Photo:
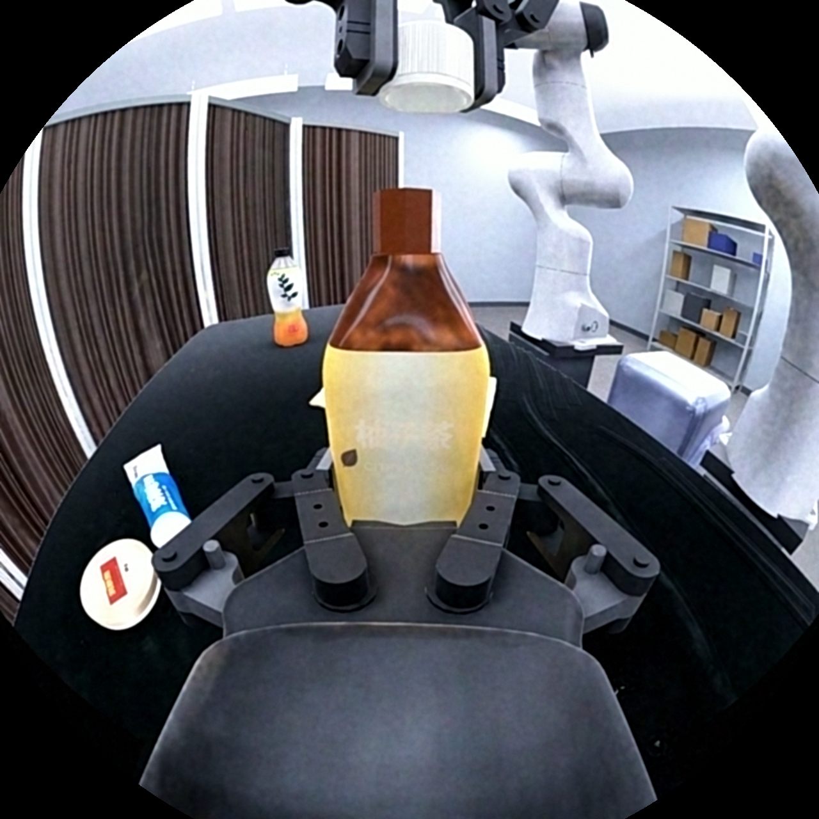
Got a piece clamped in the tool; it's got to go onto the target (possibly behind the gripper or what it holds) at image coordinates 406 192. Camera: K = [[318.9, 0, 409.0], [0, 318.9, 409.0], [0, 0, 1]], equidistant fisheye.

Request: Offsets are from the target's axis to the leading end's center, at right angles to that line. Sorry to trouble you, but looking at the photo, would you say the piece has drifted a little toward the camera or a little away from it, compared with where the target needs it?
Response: toward

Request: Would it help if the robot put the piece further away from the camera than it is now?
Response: Yes

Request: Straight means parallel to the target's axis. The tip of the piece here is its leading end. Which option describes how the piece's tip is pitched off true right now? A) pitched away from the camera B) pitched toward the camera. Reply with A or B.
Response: A

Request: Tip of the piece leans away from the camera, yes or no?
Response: Yes

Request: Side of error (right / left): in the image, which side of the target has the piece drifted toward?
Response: Right
